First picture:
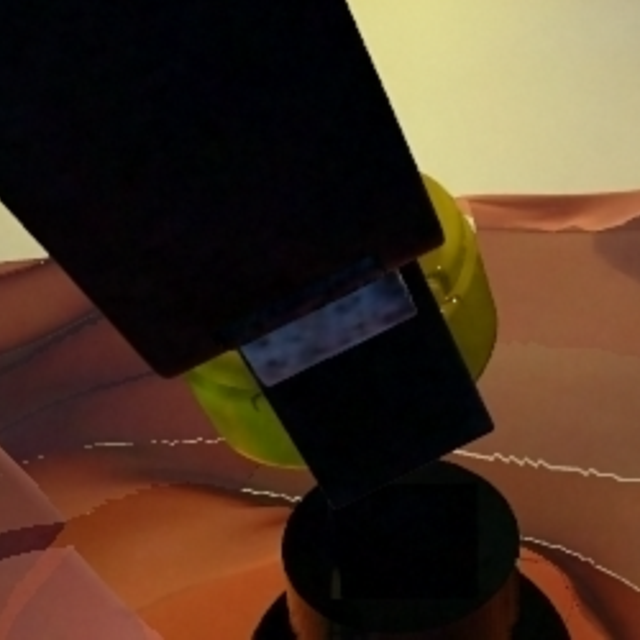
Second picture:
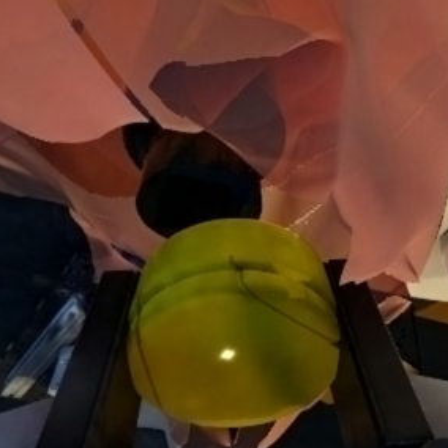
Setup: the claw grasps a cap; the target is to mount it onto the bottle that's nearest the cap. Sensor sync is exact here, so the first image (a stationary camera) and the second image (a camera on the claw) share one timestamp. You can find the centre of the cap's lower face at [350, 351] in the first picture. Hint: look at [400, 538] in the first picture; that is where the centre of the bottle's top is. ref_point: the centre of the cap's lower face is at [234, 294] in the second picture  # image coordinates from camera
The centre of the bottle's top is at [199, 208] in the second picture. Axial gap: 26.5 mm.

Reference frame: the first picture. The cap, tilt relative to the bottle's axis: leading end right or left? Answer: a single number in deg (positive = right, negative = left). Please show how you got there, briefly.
Leading end at [350, 351]
10 mm back along its center line: [325, 295]
If it were straight, that would be at [345, 290]
The difference has a component of 19.9 px left
At about 7.93 px/mm, that's 19.9 / 7.93 = 2.5 mm
Its rear end leans asin(2.5 / 10) = 14° that way, so its leading end points right
So: 14
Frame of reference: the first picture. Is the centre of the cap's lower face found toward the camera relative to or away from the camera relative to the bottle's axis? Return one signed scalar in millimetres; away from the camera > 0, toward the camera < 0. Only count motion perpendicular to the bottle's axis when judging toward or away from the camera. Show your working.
The first picture: leading end at [350, 351], bottle at [400, 538]
The second picture: leading end at [234, 294], bottle at [199, 208]
Let g be the gap along the axis, d the offset away from the first picture's camera, and s the offset to the right in the first picture
s ≈ -4.8 mm
In the first picture it looks 24.3 mm out along the axis: 0.69 g + 0.73 d + 0.01 s = 24.3
In the second picture it looks 8.7 mm across the axis (right is positive): 1.0 d - 0.07 s = 8.7
Solving: g = 26.4 mm, d = 8.4 mm
So: 8.4
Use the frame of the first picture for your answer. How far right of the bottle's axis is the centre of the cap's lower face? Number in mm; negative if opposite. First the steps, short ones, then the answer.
Leading end at [350, 351], bottle at [400, 538]
Gap along the axis ≈ 26.5 mm
Pushed straight on, it lands at [363, 497]
Its miss has a component of 34.5 px left
Scale that way ≈ 7.21 px/mm
Offset = 34.5 / 7.21 = 4.8 mm
So: -4.8
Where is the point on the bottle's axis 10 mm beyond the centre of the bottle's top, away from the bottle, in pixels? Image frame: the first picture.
[397, 485]
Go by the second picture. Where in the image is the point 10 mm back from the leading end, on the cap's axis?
[235, 333]
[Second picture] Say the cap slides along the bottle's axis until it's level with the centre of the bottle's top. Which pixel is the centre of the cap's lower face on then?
[234, 200]
